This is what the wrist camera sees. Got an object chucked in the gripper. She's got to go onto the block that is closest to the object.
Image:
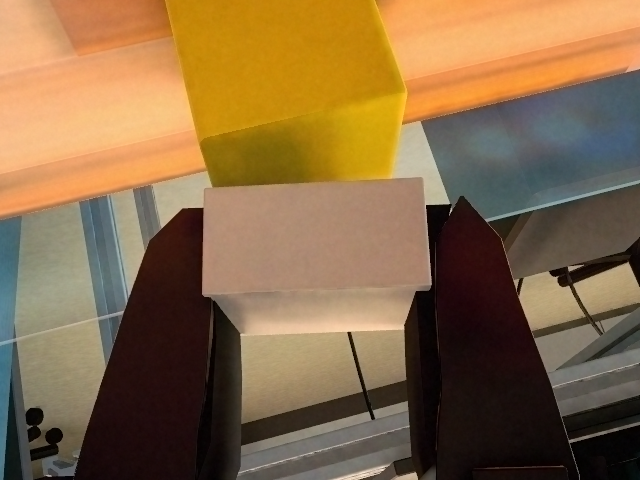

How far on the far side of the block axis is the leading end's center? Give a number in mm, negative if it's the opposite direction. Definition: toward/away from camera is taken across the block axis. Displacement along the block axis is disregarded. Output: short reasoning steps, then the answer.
Leading end at (319, 218), block at (307, 167)
Gap along the axis ≈ 8.6 mm
Pushed straight on, it lands at (305, 167)
Its miss has a component of 0.0 px further from the camera
Scale that way ≈ 2.94 px/mm
Offset = 0.0 / 2.94 = 0.0 mm
Answer: 0.0
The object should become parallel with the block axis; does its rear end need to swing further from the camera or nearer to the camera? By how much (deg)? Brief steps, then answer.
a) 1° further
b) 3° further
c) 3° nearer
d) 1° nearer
Leading end at (319, 218)
10 mm back along its center line: (321, 283)
If it were straight, that would be at (337, 279)
The difference has a component of 1.0 px further from the camera
At about 2.12 px/mm, that's 1.0 / 2.12 = 0.5 mm
Its rear end leans asin(0.5 / 10) = 3° that way, so its leading end points nearer to the camera
Answer: c
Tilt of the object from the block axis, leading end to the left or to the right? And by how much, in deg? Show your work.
Leading end at (319, 218)
10 mm back along its center line: (321, 283)
If it were straight, that would be at (337, 279)
The difference has a component of 16.3 px to the left
At about 6.95 px/mm, that's 16.3 / 6.95 = 2.3 mm
Its rear end leans asin(2.3 / 10) = 13° that way, so its leading end points to the right
Answer: right, 13°
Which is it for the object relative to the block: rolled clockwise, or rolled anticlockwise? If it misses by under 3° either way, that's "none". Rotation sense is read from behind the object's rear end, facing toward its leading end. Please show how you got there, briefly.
Across its leading end, its midline runs from (223, 222) to (417, 213)
Matched to the block, that would run from (222, 220) to (416, 215)
So it's rolled about 4° anticlockwise
Answer: anticlockwise
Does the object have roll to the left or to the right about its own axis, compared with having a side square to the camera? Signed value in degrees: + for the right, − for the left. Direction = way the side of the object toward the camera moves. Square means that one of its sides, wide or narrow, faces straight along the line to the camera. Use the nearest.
-3
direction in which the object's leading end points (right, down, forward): [-0.03, -0.95, 0.30]
